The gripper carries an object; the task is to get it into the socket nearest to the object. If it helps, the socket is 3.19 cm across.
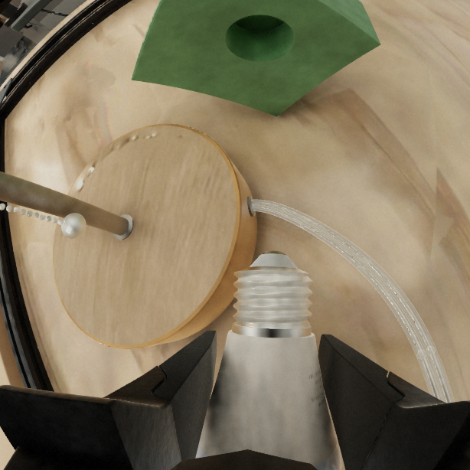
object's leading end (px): (274, 251)
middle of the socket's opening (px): (260, 39)
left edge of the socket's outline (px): (225, 41)
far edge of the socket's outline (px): (261, 61)
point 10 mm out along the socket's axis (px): (260, 50)
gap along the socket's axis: 108.3 mm
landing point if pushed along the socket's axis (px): (267, 43)
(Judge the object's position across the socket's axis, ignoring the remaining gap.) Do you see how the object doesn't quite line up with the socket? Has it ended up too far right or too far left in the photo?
It's ended up too far right.
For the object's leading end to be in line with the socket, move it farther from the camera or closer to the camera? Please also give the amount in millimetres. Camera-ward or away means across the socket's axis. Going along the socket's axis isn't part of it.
2.5 mm closer
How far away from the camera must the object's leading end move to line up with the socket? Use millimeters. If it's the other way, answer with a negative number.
-2.5
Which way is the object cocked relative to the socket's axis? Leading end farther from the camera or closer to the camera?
closer
